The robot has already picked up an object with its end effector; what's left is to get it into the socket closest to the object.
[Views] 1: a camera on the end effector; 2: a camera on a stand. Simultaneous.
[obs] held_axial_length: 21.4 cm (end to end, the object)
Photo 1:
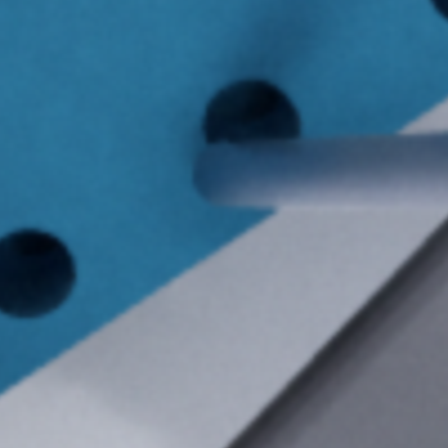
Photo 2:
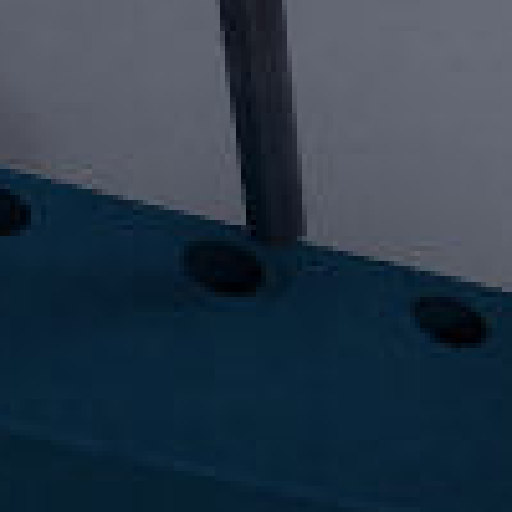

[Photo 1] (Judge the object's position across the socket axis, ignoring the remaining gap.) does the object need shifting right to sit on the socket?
yes
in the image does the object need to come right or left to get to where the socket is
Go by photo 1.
right
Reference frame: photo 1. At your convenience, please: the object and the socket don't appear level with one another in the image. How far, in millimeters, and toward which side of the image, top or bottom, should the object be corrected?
Toward the top, 3 mm
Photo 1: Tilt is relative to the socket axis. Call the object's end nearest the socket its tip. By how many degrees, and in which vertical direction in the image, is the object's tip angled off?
14.8° down
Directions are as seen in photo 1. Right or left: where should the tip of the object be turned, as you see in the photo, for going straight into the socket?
right
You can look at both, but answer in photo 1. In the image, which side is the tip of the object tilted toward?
Left
